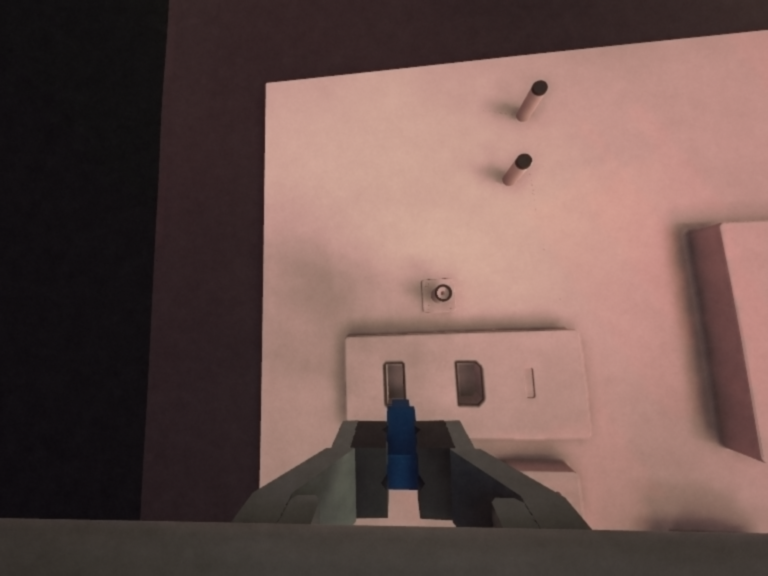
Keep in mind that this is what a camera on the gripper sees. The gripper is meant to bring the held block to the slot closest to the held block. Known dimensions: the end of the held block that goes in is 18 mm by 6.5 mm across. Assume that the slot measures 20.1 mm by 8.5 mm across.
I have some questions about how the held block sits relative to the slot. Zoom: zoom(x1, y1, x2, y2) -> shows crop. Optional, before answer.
zoom(310, 330, 490, 510)
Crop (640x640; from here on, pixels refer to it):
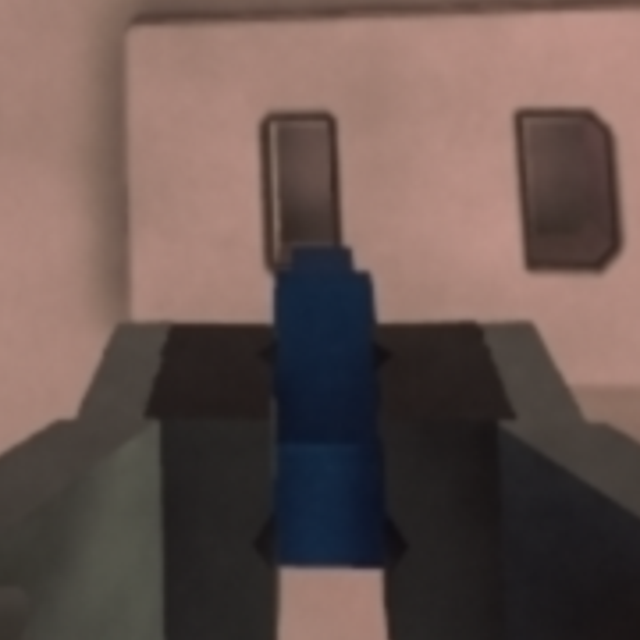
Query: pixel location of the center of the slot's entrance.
[301, 193]
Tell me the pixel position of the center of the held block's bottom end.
[325, 329]
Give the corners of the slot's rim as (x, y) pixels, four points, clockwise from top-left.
[268, 121], [328, 120], [335, 267], [274, 268]
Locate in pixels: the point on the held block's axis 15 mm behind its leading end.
[329, 417]
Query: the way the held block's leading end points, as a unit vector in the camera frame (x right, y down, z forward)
[0.05, 0.02, 1.00]
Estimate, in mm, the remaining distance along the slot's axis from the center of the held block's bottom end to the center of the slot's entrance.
30 mm
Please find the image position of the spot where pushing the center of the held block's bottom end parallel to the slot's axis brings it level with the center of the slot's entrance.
[326, 235]
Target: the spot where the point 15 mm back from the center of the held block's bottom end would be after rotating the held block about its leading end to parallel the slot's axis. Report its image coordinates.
[324, 403]
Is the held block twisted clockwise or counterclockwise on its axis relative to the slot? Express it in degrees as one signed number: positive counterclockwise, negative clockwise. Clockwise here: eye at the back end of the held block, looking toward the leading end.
0
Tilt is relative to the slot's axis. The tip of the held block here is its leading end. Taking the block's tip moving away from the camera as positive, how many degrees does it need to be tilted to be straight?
4°
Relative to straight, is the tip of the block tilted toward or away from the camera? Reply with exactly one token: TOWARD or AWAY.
TOWARD
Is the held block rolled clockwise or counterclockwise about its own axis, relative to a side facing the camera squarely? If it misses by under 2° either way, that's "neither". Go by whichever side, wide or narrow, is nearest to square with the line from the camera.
neither
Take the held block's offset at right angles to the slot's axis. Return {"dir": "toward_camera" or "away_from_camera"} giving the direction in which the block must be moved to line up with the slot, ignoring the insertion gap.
{"dir": "toward_camera"}
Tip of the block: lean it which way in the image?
Right
